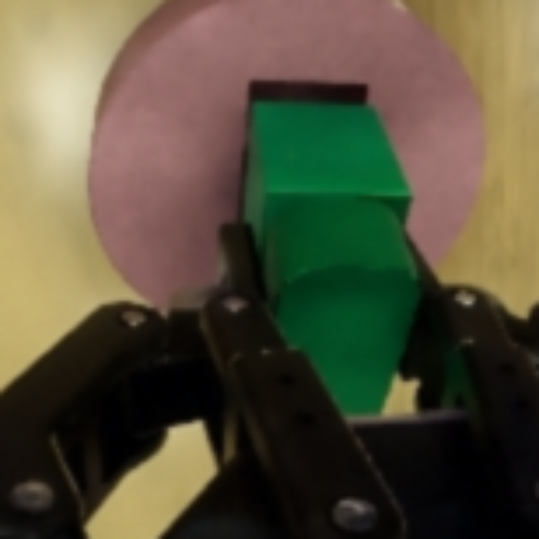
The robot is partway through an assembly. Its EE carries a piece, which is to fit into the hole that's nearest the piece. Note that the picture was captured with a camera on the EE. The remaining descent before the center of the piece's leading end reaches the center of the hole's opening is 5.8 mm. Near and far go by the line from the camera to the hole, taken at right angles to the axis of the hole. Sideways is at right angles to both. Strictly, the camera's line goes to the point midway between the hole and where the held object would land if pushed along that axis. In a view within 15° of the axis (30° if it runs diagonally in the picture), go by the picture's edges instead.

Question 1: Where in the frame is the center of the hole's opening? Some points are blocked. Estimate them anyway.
(296, 188)
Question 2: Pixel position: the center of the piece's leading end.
(301, 205)
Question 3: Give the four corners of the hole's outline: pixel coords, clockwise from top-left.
(249, 79), (369, 84), (334, 278), (231, 280)
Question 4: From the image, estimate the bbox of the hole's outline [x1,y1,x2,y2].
[231, 79, 369, 280]
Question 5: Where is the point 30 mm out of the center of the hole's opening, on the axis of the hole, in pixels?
(320, 252)
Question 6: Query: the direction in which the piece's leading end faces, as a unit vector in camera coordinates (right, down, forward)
[-0.03, -0.60, 0.80]
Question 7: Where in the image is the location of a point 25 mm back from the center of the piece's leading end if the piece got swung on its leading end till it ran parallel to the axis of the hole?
(322, 260)
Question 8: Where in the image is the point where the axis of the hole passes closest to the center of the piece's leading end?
(300, 199)
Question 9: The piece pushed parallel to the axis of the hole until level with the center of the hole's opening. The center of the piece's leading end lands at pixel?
(297, 194)
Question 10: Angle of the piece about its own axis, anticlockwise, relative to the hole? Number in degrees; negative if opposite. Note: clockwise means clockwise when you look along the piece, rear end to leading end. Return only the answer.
1.7
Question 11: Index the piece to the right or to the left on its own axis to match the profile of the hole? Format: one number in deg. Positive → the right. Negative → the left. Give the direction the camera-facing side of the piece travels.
1.7
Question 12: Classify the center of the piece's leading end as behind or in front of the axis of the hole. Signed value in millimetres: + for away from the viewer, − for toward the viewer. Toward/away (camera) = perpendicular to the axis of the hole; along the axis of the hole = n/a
1.9
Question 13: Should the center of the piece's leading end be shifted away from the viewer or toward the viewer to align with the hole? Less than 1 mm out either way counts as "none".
toward
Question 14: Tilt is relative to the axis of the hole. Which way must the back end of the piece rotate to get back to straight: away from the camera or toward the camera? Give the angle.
Toward the camera, 2.9°
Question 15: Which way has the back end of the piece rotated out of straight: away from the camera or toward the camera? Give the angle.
Away from the camera, 2.9°
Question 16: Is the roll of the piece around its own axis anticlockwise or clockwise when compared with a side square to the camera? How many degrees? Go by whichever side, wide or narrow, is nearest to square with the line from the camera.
clockwise, 15.4°
